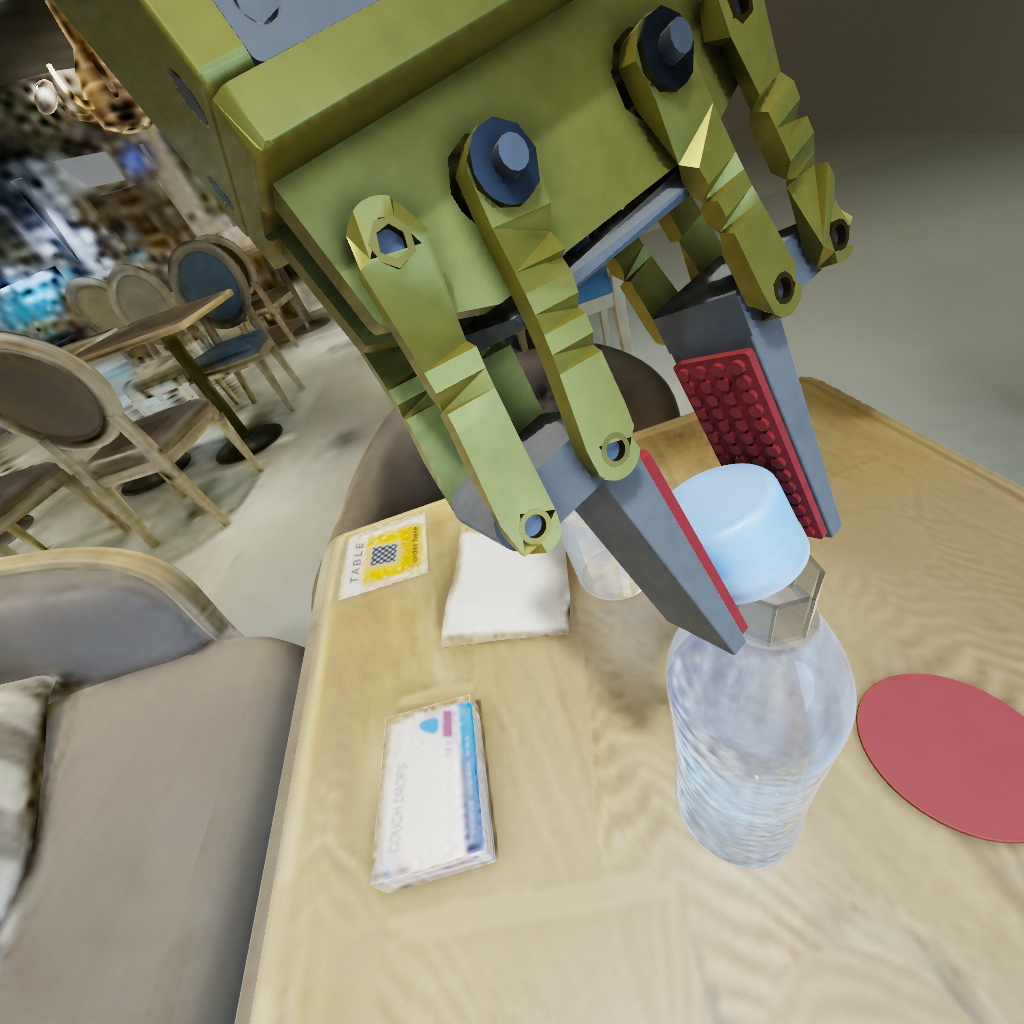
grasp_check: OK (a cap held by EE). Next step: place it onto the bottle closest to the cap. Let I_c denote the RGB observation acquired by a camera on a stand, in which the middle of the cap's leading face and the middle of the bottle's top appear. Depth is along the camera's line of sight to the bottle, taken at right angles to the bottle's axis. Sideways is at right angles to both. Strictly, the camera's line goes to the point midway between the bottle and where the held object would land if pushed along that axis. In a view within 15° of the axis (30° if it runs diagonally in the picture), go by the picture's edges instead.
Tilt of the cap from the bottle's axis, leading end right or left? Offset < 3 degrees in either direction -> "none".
Right
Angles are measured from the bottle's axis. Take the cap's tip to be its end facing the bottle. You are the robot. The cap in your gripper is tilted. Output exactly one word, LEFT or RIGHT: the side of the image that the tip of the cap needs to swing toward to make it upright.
LEFT
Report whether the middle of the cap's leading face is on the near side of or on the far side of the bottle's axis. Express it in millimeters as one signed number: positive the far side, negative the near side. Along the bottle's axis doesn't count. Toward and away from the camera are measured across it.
-6.3
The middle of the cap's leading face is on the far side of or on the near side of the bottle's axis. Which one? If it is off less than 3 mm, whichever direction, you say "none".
Near side
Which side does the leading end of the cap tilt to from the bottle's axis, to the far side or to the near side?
Near side
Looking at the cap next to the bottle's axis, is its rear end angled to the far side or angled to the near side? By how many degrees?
3 degrees to the far side
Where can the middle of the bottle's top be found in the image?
(769, 570)
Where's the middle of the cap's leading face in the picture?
(743, 561)
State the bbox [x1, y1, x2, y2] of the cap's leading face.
[685, 521, 811, 607]
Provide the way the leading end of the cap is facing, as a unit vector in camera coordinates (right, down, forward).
[0.58, 0.74, 0.35]
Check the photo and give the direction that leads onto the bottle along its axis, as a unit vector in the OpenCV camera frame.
[0.26, 0.73, 0.63]
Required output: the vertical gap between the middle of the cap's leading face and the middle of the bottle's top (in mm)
9.3
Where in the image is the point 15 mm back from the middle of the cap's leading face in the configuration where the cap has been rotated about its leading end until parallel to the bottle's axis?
(746, 521)
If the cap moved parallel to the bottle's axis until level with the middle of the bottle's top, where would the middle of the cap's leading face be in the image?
(741, 583)
